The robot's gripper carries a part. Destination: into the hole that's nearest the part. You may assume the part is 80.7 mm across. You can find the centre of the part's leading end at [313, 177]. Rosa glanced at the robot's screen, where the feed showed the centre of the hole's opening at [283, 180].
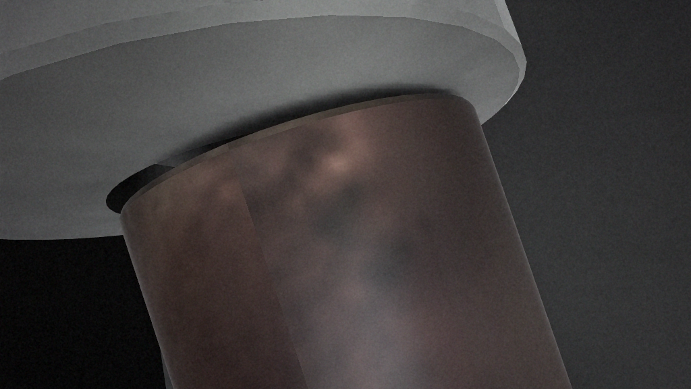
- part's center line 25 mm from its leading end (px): [344, 269]
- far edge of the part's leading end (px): [313, 197]
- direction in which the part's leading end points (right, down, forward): [-0.33, -0.94, 0.10]
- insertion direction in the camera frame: [-0.27, -0.96, 0.10]
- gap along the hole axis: 3.7 mm
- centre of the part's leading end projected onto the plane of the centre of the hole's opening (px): [309, 164]
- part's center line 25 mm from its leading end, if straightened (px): [339, 271]

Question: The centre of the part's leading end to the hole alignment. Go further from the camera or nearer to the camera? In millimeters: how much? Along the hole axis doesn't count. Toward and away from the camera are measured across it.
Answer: 11.8 mm further

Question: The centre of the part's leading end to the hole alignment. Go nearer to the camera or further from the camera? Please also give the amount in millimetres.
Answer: 11.8 mm further

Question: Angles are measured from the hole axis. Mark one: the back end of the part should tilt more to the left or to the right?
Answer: left

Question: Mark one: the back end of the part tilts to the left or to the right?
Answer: right
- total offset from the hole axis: 14.4 mm
